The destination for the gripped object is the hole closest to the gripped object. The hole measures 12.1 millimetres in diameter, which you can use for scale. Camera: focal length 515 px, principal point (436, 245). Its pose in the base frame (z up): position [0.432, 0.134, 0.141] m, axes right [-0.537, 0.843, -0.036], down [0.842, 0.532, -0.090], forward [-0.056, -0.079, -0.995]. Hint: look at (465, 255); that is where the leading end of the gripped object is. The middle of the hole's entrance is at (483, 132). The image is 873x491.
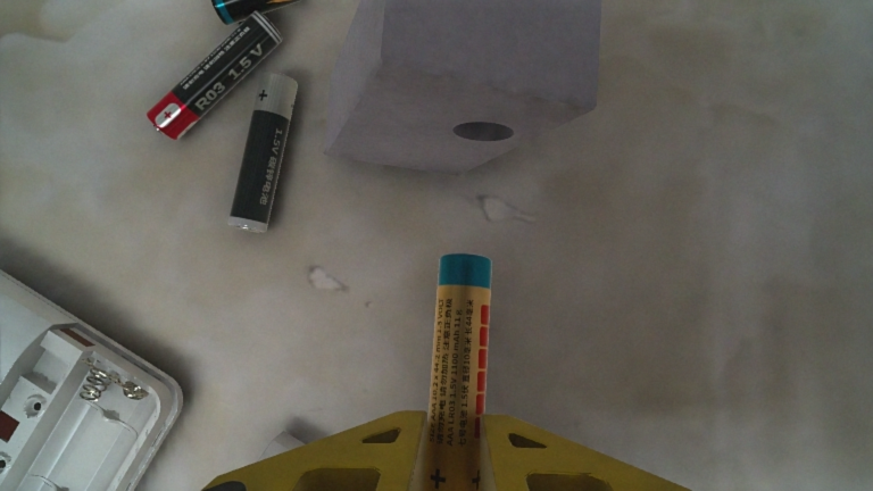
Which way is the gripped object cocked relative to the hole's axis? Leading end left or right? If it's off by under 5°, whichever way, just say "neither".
neither
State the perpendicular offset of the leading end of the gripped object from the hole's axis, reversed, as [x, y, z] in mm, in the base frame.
[-0.8, 1.5, -1.9]
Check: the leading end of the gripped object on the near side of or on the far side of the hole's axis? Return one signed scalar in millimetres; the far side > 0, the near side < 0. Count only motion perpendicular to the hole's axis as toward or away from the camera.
-1.9
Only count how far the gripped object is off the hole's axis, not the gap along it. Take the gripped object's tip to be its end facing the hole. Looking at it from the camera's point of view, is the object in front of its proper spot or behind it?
front
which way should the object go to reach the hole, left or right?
right
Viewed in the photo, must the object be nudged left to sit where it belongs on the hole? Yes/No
No
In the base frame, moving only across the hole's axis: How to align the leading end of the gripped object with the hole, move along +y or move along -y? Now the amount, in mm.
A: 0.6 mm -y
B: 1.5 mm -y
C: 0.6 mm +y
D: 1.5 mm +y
D
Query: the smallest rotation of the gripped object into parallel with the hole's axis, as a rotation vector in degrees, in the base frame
[-3, 5, -1]
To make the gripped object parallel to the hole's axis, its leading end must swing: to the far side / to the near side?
Near side
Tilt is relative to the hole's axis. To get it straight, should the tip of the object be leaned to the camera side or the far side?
Lean it 6.0° to the camera side.
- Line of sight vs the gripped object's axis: 79.9°
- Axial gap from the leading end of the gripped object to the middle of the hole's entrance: 25.0 mm
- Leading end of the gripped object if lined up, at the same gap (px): (474, 257)
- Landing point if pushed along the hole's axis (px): (474, 128)
